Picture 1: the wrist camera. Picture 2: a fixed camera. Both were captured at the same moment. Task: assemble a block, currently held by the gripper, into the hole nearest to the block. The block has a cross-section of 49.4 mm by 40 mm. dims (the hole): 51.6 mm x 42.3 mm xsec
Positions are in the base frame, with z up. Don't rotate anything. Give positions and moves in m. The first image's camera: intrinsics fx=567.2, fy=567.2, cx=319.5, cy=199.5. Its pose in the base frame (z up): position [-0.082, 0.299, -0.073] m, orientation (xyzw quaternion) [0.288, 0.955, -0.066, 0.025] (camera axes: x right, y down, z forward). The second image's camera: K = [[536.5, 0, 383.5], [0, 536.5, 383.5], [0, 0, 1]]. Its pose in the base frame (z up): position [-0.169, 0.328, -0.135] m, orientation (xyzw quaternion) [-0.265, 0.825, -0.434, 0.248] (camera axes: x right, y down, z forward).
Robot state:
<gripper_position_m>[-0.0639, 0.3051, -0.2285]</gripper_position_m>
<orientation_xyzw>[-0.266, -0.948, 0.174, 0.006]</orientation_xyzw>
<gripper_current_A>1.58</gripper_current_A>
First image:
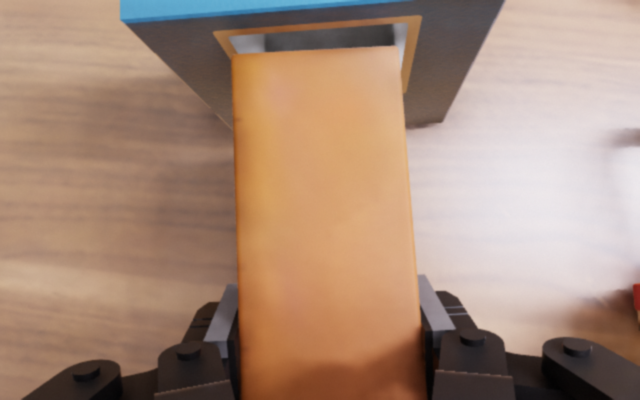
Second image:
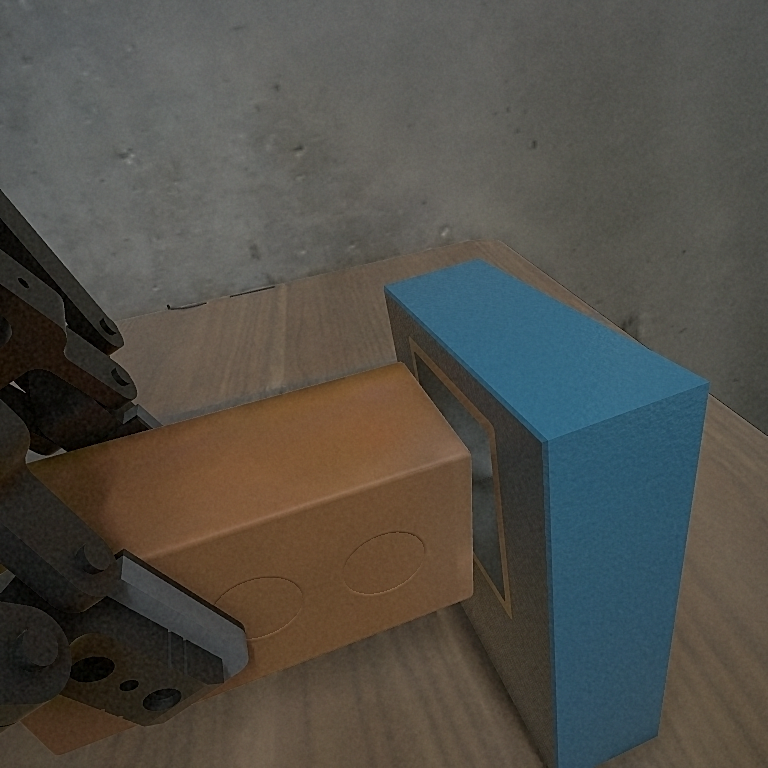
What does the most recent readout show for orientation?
[-0.266, -0.948, 0.174, 0.006]

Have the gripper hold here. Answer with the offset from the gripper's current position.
[0.0000, 0.0000, 0.0000]

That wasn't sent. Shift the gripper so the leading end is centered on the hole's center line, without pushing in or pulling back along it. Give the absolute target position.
[-0.0665, 0.3067, -0.2266]
